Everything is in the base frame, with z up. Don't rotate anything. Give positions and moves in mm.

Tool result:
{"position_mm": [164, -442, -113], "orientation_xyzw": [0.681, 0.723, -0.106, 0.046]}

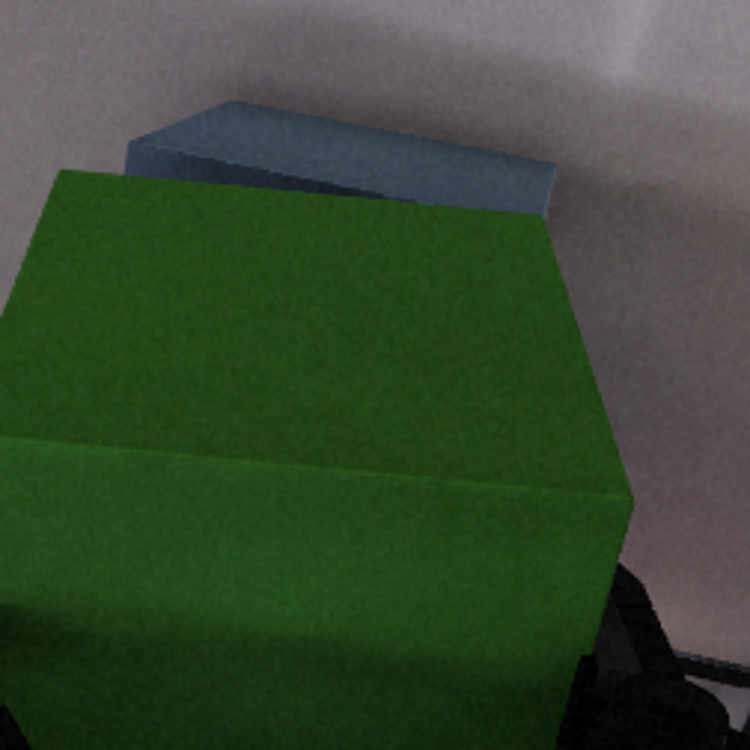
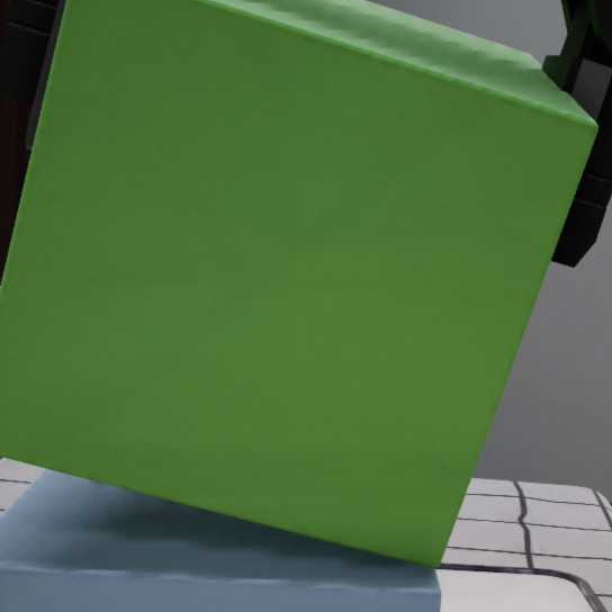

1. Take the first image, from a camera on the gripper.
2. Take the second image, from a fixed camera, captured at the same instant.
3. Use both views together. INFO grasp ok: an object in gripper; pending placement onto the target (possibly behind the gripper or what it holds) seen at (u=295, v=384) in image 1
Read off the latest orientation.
[0.681, 0.723, -0.106, 0.046]
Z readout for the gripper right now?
-113 mm
